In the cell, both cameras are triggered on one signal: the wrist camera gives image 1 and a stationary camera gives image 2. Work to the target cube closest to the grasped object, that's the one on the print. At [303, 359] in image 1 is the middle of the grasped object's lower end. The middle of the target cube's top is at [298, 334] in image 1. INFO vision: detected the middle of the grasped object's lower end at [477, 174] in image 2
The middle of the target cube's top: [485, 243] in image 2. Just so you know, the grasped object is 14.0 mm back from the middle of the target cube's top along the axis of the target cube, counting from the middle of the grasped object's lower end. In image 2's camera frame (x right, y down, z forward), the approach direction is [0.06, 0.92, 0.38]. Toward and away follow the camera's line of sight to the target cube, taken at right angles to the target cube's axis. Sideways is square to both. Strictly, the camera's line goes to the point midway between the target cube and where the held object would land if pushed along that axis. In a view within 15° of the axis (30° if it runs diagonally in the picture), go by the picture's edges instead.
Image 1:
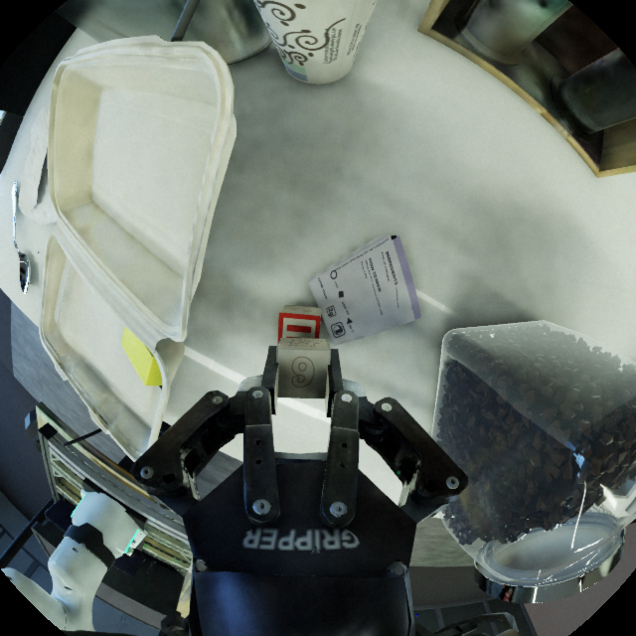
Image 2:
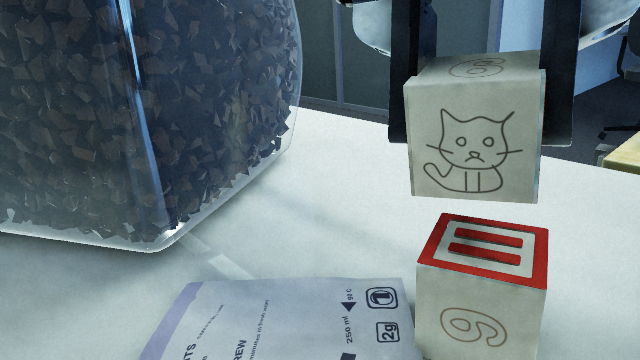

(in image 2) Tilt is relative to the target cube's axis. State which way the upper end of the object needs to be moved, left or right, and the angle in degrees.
Right, 4 degrees

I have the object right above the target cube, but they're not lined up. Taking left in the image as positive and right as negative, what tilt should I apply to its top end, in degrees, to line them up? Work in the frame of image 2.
-4°

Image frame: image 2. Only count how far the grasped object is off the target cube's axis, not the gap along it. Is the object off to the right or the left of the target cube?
It's off to the left.

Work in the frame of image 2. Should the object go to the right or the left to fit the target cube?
It should go to the right.

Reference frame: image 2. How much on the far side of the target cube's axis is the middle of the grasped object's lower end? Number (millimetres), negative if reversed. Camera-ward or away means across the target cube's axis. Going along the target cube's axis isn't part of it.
13

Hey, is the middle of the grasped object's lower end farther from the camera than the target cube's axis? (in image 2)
Yes

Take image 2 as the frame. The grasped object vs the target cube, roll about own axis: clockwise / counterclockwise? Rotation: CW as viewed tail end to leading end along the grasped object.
Counterclockwise

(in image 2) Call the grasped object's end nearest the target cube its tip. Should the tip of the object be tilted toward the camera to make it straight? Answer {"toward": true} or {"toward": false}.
{"toward": true}

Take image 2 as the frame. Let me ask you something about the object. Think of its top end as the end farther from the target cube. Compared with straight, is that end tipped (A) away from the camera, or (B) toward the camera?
B

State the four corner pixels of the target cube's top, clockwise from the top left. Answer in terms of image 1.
[278, 312], [321, 315], [317, 356], [277, 353]

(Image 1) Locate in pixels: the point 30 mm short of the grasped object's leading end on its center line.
[303, 374]

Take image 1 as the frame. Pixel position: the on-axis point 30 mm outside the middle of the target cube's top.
[294, 349]

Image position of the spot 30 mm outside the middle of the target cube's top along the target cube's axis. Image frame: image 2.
[496, 132]

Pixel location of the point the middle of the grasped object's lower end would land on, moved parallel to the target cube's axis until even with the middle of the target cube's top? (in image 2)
[473, 219]

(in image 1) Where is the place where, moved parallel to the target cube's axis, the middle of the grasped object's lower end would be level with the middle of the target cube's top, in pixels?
[304, 352]
